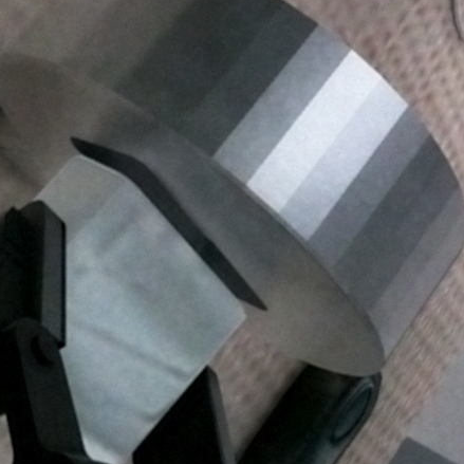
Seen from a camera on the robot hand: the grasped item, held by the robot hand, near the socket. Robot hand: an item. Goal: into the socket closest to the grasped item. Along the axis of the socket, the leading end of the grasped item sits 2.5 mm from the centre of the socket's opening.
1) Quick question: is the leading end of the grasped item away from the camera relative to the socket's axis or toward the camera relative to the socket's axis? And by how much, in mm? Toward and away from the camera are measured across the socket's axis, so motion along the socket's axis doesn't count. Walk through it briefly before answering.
Leading end at [164, 234], socket at [170, 226]
Gap along the axis ≈ 2.5 mm
Pushed straight in, it lands at [171, 225]
Its miss has a component of 1.2 px toward the camera
Scale that way ≈ 0.99 px/mm
Offset = 1.2 / 0.99 = 1.2 mm
=> Toward, 1.2 mm
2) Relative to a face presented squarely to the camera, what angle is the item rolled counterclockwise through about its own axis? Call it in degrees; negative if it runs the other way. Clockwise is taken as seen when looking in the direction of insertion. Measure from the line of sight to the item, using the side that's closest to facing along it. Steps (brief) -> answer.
Across its leading end, its midline runs from [98, 160] to [222, 298]
Square to the camera, that would run from [81, 160] to [249, 309]
So it's rolled about 35° clockwise
=> -35
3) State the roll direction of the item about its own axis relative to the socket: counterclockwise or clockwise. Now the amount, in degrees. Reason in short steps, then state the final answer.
Across its leading end, its midline runs from [98, 160] to [222, 298]
Matched to the socket, that would run from [102, 161] to [218, 295]
So it's rolled about 4° counterclockwise
=> Counterclockwise, 4°
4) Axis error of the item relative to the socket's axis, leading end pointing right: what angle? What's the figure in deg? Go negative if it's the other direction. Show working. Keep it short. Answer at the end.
Leading end at [164, 234]
30 mm back along its center line: [77, 332]
If it were straight, that would be at [83, 336]
The difference has a component of 6.8 px left
At about 4.46 px/mm, that's 6.8 / 4.46 = 1.5 mm
Its tail end leans asin(1.5 / 30) = 3° that way, so its leading end points right
=> +3
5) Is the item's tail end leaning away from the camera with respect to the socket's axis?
Yes
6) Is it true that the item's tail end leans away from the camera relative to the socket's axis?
Yes
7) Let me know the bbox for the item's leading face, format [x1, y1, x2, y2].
[71, 147, 256, 318]
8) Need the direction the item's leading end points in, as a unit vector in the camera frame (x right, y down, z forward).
[0.66, -0.73, 0.17]
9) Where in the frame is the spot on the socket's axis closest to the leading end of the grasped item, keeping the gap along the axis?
[163, 234]
